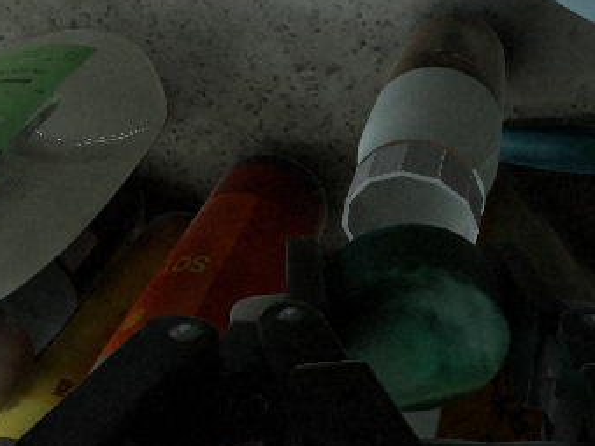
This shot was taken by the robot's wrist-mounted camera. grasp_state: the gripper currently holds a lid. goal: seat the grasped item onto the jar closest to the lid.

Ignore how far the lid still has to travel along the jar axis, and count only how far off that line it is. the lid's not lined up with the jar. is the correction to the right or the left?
to the left

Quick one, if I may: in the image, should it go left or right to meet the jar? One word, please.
left

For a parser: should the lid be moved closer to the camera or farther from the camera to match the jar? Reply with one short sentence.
It should be moved farther from the camera.

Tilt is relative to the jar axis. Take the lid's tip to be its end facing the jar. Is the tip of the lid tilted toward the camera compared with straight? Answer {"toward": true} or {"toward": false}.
{"toward": false}

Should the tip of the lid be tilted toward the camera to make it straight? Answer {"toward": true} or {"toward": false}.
{"toward": true}

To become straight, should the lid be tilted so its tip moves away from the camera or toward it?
It should be tilted so its tip moves toward the camera.

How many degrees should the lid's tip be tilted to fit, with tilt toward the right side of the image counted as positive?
17°
